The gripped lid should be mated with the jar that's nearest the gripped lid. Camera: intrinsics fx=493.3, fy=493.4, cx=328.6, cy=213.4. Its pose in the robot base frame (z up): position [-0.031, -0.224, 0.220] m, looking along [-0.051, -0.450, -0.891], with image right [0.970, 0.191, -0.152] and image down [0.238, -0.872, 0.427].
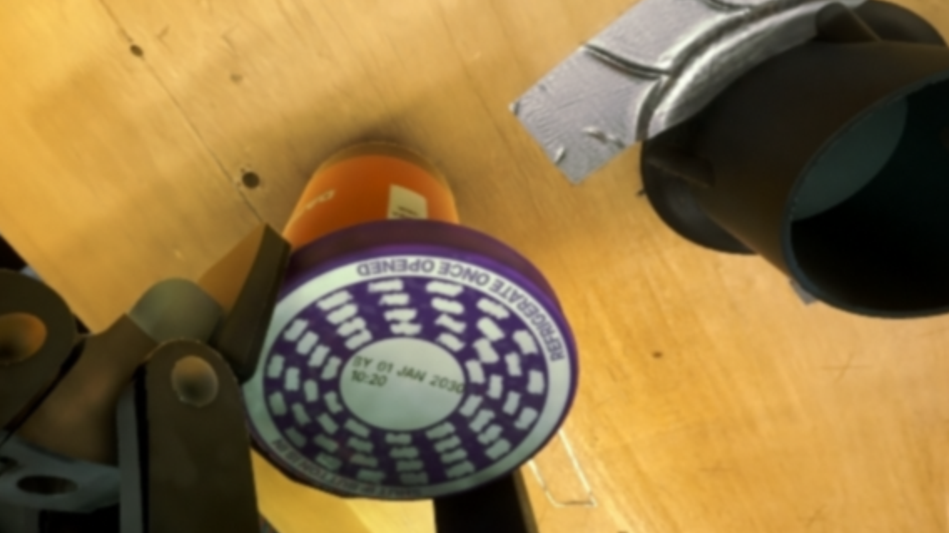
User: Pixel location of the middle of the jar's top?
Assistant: (347, 421)
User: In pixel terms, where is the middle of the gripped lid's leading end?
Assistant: (398, 361)
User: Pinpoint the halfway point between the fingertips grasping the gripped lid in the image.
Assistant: (369, 337)
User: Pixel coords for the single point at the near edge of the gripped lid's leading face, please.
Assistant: (417, 216)
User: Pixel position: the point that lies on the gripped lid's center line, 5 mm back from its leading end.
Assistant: (400, 378)
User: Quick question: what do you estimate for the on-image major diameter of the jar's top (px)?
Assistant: 239 px
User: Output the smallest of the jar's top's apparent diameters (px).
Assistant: 169 px
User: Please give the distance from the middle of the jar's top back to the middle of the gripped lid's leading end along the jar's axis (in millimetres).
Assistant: 9 mm
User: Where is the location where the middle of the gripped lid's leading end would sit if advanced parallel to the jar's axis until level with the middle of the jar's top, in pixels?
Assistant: (399, 332)
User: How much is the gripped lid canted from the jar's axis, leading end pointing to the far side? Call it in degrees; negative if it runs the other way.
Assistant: 0
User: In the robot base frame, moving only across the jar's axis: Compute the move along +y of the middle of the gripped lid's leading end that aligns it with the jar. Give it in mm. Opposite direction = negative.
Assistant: -31
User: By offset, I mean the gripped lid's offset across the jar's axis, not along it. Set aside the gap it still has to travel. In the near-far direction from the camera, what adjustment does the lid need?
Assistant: Move it farther from the camera.
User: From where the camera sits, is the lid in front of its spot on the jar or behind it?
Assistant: in front
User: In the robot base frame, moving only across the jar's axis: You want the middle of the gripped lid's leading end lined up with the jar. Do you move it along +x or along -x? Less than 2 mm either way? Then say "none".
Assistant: -x
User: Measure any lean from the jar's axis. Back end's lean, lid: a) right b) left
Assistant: a
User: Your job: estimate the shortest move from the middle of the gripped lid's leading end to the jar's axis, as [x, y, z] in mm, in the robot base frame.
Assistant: [-5.3, -31.1, 0.0]
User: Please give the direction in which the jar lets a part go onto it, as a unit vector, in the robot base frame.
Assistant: [0.00, 0.00, -1.00]
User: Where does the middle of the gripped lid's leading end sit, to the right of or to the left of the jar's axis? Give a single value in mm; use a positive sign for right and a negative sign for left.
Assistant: 10
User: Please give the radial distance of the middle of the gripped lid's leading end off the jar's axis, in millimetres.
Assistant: 32 mm
